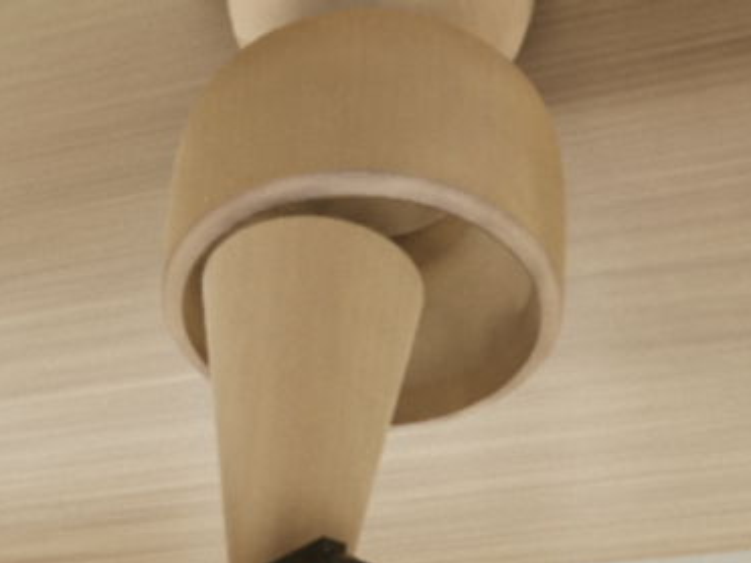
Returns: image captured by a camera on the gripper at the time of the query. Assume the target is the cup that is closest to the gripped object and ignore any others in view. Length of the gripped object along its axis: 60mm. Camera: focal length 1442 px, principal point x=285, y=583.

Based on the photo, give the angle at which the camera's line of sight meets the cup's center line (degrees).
51.3°

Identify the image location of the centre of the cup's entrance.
x=359, y=320

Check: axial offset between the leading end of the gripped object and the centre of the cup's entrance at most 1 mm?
No

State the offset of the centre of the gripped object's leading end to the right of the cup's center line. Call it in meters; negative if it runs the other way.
-0.0057

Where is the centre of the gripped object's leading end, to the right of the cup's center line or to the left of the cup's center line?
Left

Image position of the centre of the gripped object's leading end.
x=312, y=290

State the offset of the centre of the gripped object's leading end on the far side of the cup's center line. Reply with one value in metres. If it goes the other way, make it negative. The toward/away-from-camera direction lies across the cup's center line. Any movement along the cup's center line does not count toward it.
-0.0083

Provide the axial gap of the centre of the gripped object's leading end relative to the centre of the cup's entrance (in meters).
0.0028 m

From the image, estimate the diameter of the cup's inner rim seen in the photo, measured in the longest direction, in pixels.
359 px

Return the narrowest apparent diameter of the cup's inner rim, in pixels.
229 px

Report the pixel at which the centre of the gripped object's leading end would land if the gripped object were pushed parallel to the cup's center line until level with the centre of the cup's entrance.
x=314, y=271

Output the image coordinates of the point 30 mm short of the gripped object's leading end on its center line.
x=292, y=519
